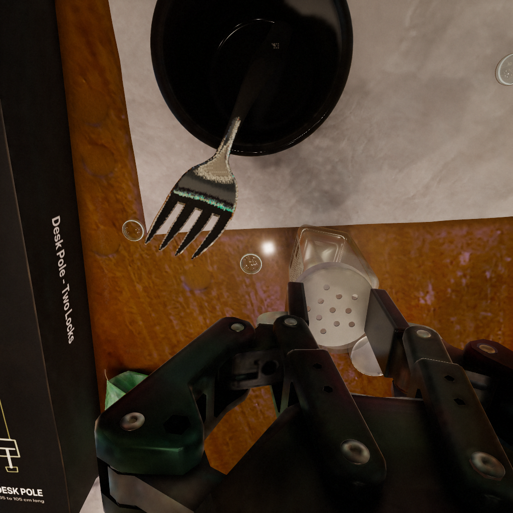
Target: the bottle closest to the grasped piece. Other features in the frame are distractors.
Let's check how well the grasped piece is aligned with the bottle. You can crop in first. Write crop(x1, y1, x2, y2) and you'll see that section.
crop(250, 220, 430, 400)
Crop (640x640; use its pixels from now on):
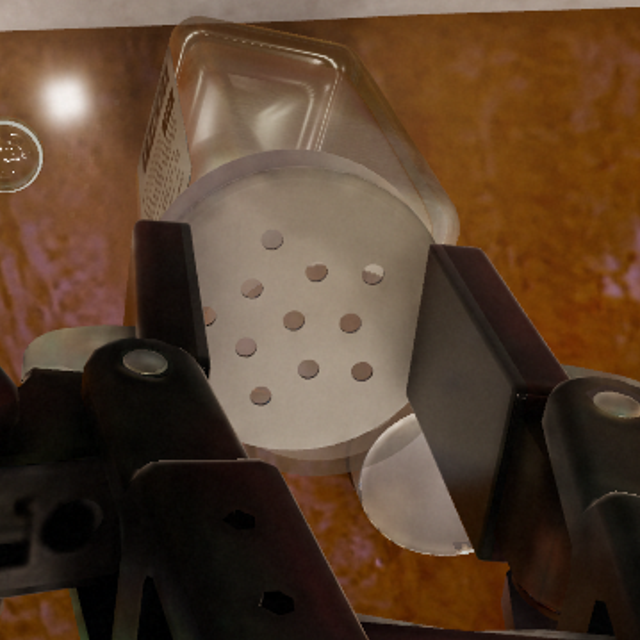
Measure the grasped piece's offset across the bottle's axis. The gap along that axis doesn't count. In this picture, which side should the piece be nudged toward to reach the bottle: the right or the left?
It should be nudged toward the right.
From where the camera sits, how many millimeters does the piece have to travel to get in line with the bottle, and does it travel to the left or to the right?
2 mm, to the right
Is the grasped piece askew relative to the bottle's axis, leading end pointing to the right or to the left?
left
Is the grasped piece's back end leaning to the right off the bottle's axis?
yes
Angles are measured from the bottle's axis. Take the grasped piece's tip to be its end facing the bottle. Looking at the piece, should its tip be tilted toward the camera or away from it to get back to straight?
toward
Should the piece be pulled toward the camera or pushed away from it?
pushed
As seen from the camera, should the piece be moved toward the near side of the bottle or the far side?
far
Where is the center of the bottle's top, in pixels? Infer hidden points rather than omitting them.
(321, 366)
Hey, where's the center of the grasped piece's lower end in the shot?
(286, 289)
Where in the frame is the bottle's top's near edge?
(287, 252)
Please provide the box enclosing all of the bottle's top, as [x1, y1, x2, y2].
[188, 247, 455, 476]
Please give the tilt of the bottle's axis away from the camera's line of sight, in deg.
32
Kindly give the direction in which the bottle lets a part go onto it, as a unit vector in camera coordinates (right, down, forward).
[0.05, -0.35, 0.93]
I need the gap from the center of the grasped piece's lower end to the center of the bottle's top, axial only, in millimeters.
3
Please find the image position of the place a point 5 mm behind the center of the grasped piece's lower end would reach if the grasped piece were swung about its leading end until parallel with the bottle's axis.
(291, 306)
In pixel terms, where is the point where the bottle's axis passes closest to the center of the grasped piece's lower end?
(324, 377)
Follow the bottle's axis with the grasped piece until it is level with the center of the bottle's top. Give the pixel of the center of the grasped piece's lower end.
(283, 279)
